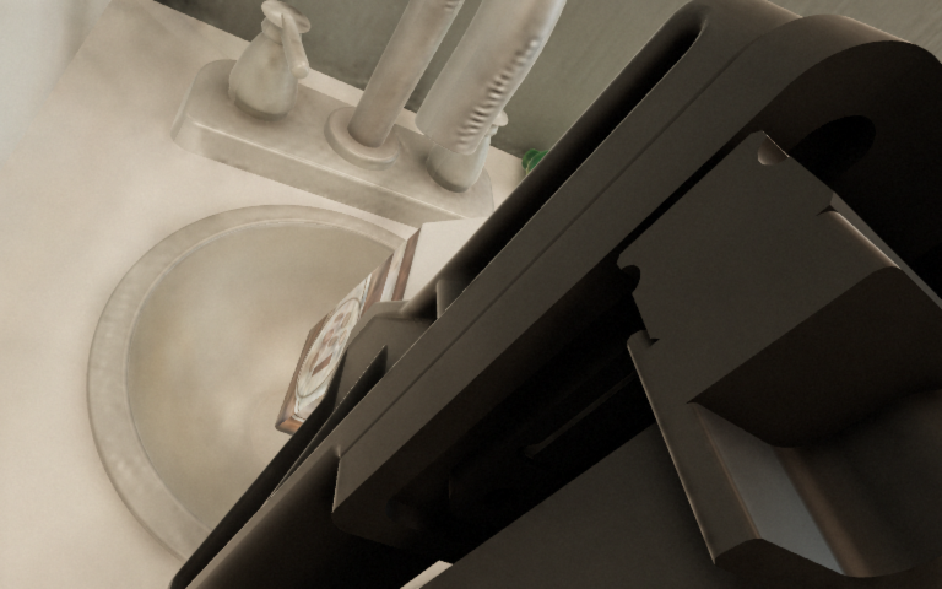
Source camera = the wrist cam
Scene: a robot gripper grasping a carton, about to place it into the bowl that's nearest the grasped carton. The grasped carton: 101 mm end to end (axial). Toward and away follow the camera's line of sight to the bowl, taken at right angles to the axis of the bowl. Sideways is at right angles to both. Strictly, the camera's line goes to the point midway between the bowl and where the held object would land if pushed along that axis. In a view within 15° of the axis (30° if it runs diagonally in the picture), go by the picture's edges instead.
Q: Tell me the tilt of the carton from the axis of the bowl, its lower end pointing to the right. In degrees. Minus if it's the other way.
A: -9
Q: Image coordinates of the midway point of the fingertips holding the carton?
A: (427, 345)
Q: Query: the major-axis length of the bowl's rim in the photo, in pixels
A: 386 px
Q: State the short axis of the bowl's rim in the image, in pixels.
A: 333 px
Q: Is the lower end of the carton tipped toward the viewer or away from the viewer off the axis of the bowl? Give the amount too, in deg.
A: away, 3°
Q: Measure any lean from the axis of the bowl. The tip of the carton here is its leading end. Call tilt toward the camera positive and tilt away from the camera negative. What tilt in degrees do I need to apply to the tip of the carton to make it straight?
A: +3°
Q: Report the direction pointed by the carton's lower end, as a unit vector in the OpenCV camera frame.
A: [-0.60, 0.42, 0.68]
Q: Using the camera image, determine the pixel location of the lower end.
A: (344, 396)
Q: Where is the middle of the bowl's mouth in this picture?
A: (344, 366)
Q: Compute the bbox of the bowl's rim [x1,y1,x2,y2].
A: [127, 222, 500, 568]
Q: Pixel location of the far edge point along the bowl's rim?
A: (424, 267)
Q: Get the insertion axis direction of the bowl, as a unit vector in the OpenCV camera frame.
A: [-0.50, 0.55, 0.67]
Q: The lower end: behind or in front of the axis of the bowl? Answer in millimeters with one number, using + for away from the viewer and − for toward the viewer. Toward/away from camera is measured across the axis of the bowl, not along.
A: -17
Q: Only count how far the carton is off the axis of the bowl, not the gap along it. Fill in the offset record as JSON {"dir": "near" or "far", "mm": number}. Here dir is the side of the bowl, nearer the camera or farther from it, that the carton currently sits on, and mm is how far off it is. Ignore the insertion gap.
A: {"dir": "near", "mm": 17}
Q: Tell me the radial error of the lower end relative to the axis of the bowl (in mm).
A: 19 mm
